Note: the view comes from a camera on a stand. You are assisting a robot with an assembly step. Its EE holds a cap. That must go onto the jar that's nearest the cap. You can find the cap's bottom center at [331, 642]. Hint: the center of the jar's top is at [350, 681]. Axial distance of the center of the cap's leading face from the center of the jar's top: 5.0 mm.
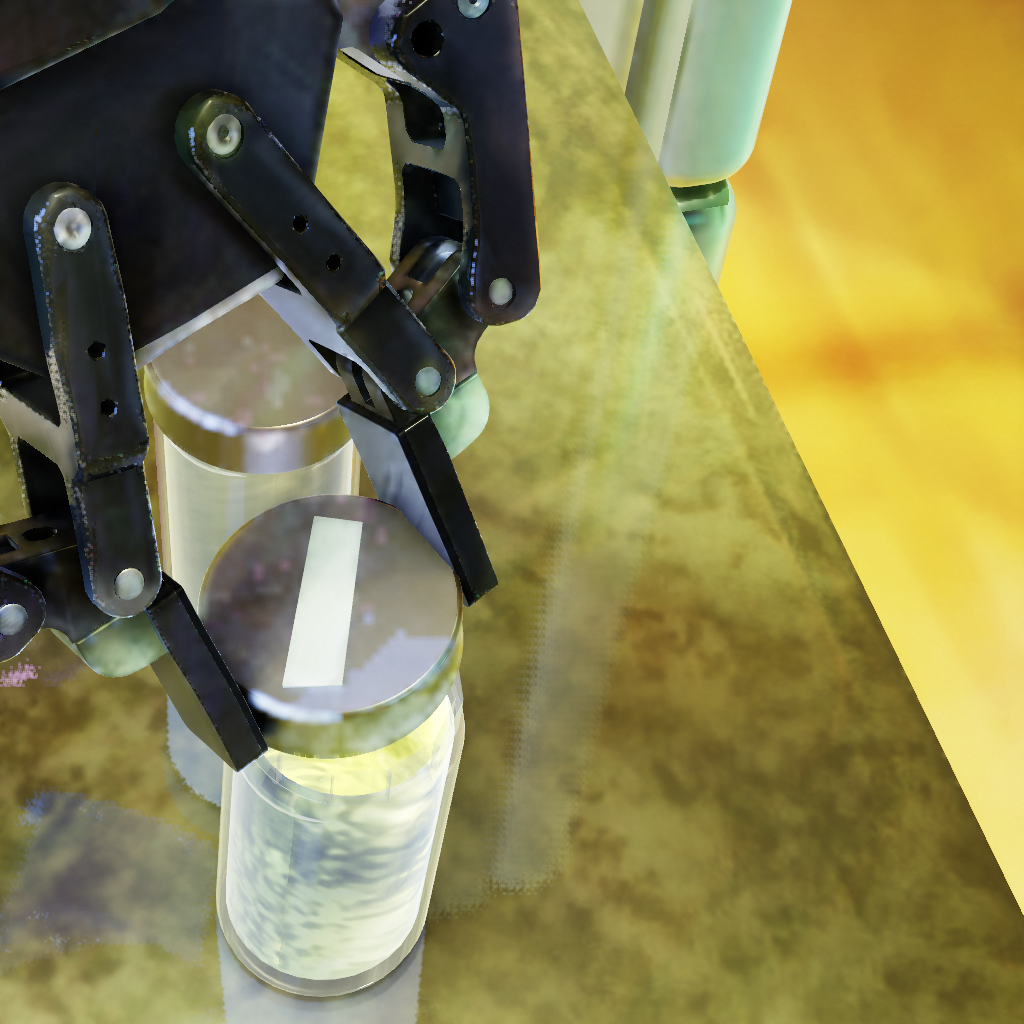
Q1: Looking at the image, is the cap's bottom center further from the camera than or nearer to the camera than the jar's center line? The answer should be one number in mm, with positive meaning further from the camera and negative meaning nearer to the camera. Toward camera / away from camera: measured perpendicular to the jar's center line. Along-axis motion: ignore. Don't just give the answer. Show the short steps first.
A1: Bottom at [331, 642], jar at [350, 681]
Gap along the axis ≈ 5.0 mm
Pushed straight on, it lands at [330, 658]
Its miss has a component of 22.5 px further from the camera
Scale that way ≈ 4.81 px/mm
Offset = 22.5 / 4.81 = 4.7 mm
Answer: +4.7
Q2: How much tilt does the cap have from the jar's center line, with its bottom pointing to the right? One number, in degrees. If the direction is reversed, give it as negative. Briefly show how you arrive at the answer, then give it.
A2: Bottom at [331, 642]
10 mm back along its center line: [329, 612]
If it were straight, that would be at [334, 609]
The difference has a component of 4.8 px to the left
At about 5.92 px/mm, that's 4.8 / 5.92 = 0.8 mm
Its top leans asin(0.8 / 10) = 5° that way, so its bottom points to the right
Answer: +5
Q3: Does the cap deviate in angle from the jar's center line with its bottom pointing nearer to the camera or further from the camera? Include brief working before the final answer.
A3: If it were straight, the cap would be seen about 34° from end-on
It's seen about 30° from end-on
Its top leans 34 - 30 = 4° nearer to the camera, so its bottom points further from the camera
Answer: Further
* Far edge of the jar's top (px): [356, 589]
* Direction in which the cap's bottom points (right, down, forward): [-0.02, 0.56, 0.83]
